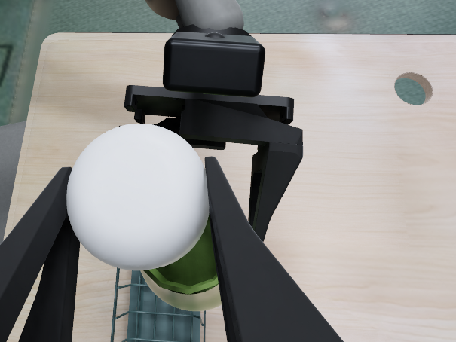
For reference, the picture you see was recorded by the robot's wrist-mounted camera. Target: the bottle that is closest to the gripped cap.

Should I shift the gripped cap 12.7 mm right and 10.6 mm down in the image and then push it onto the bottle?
Yes. It's already straight, so go ahead.
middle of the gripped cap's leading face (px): [146, 201]
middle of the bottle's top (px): [184, 234]

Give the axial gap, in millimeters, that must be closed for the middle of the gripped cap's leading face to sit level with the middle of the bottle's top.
Can't tell exactly when looking along the axis: probably 0 to 9 mm. A look from the side would help.
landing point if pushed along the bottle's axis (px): [148, 203]
